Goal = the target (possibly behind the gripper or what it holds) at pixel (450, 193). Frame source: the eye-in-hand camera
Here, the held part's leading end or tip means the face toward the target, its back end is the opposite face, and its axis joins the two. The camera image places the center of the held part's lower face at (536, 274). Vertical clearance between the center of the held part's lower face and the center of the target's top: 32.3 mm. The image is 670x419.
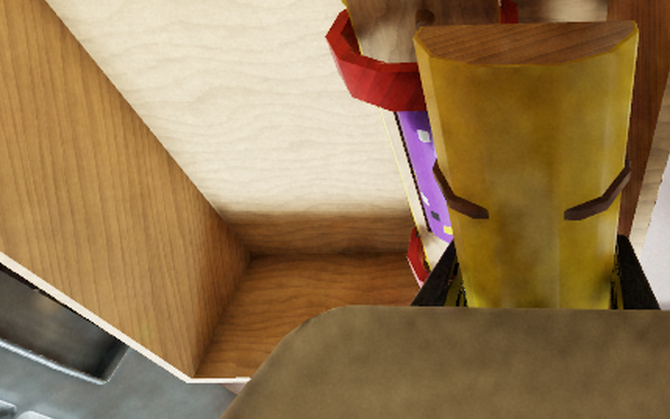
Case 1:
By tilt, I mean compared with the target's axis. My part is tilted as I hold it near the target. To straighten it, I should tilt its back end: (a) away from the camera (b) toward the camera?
a
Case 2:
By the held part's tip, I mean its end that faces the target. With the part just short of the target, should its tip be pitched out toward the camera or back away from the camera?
Out toward the camera
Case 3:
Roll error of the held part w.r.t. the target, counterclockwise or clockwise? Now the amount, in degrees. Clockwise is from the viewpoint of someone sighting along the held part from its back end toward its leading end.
counterclockwise, 1.4°
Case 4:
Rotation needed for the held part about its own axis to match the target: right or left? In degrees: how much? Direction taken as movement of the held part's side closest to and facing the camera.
right, 1.4°
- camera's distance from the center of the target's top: 15.5 cm
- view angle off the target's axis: 48.9°
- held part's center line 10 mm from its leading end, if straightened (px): (538, 305)
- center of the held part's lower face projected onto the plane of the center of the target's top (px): (532, 192)
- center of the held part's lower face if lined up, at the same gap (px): (440, 275)
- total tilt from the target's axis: 9.2°
